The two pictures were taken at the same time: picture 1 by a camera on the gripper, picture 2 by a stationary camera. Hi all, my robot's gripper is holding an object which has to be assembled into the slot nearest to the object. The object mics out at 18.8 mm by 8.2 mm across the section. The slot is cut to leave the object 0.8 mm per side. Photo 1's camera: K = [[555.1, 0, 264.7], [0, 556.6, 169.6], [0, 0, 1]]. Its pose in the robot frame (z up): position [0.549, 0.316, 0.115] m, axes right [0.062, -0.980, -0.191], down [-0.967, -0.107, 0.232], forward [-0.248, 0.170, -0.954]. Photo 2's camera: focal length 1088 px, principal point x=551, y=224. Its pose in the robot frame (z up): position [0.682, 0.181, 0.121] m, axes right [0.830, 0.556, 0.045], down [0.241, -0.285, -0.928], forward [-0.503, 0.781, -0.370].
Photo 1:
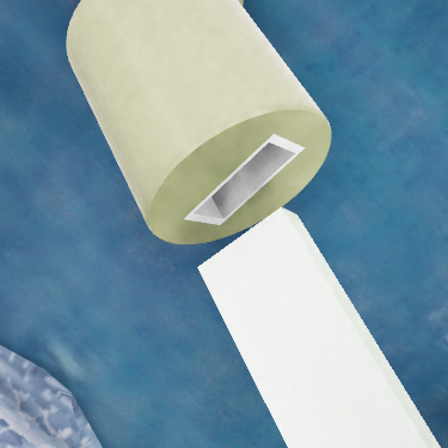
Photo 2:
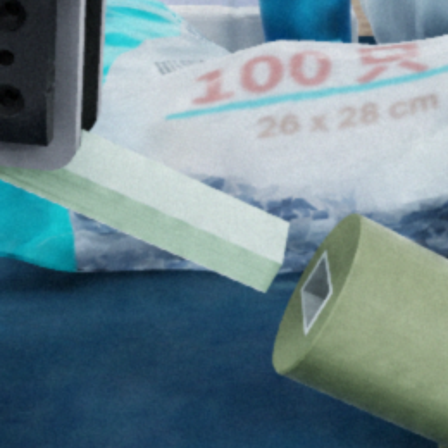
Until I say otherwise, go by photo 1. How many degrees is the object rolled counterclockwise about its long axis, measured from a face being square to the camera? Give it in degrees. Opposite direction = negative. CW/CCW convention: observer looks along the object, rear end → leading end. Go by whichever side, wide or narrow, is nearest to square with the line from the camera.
17.6
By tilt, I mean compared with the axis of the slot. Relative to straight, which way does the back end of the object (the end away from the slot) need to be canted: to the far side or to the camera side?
Camera side
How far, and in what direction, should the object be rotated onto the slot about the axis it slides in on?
9.0 degrees counterclockwise
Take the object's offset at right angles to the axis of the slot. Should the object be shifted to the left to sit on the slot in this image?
No
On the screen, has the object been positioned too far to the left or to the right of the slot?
It has been positioned too far to the left.
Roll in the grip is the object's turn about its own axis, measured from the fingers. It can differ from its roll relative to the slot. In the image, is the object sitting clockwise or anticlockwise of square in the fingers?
clockwise
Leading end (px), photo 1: x=248, y=240
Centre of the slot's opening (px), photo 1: x=244, y=183
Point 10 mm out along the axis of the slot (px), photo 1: x=270, y=224
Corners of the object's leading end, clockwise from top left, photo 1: x=197, y=267, x=281, y=207, x=297, y=214, x=218, y=270
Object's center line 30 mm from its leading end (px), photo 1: x=335, y=396
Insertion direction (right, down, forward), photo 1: [-0.48, -0.74, 0.46]
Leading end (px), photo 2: x=277, y=256
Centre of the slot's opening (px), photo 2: x=315, y=291
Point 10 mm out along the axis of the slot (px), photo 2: x=275, y=271
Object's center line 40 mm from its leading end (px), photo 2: x=100, y=178
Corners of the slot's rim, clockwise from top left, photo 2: x=324, y=255, x=329, y=292, x=306, y=329, x=302, y=289
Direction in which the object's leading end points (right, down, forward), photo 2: [0.84, 0.42, 0.35]
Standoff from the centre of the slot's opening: 10.3 mm
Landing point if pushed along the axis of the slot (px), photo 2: x=318, y=276
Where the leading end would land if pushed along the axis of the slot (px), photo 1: x=223, y=197
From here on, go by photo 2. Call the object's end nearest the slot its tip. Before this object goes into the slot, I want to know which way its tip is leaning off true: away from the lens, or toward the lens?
Toward the lens
